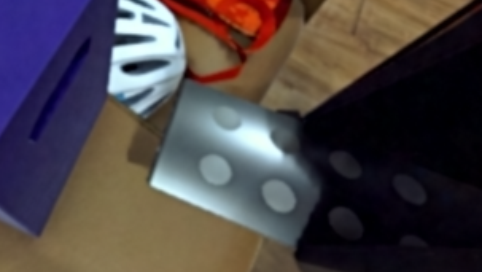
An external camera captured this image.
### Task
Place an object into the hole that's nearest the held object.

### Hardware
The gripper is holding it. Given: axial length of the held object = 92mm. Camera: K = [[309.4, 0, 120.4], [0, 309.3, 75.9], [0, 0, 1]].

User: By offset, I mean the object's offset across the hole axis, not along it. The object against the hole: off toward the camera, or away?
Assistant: away
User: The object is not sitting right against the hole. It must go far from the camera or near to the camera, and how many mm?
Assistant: Near to the camera, by 5.2 mm.
